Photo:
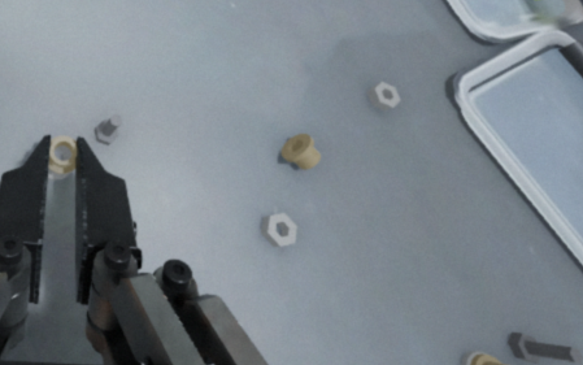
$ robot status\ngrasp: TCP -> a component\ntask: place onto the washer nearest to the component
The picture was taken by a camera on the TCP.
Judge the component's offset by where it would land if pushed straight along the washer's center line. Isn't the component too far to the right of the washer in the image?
Yes

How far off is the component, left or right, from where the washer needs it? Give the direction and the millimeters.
1.5 mm right

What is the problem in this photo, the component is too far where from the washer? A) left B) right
B
